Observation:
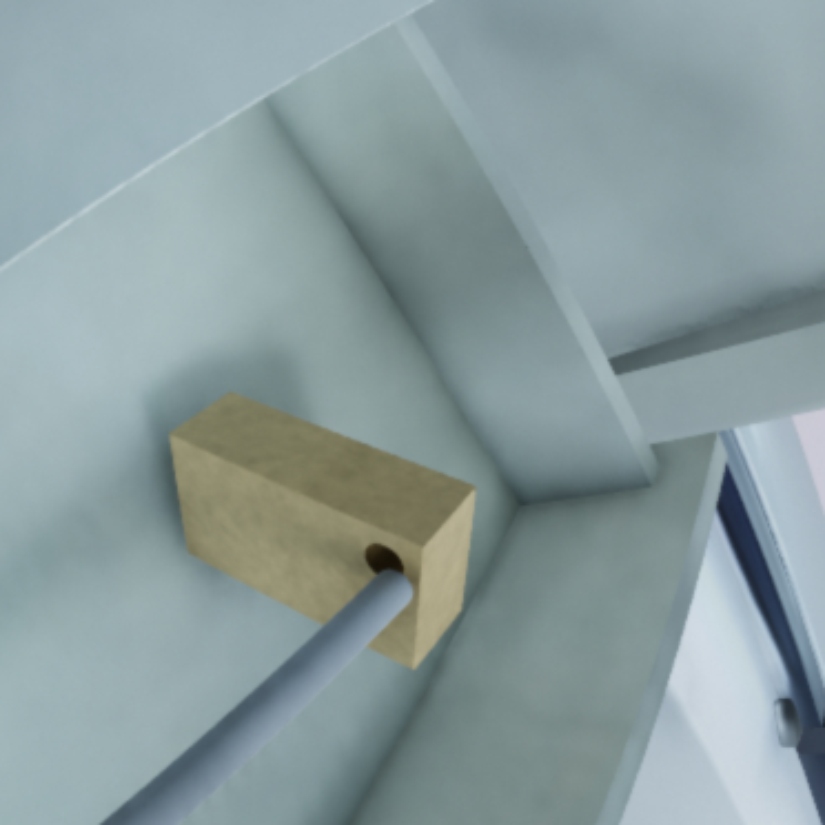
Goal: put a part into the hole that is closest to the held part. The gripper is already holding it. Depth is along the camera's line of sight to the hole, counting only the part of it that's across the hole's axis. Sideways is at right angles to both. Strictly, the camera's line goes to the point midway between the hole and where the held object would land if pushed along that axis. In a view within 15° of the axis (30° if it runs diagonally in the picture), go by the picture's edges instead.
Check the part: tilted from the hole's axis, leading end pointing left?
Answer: No

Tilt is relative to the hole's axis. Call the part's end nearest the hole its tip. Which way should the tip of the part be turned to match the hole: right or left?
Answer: Left

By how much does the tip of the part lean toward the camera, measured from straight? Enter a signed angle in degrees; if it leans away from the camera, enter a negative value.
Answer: 4°
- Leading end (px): (399, 582)
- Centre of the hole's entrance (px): (384, 562)
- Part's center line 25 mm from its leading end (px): (340, 640)
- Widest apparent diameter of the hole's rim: 46 px
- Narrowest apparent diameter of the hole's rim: 28 px
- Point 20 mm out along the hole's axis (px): (341, 607)
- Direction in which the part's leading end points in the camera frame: [0.63, -0.42, 0.65]
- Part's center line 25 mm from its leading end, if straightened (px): (345, 641)
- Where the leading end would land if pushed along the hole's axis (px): (402, 579)
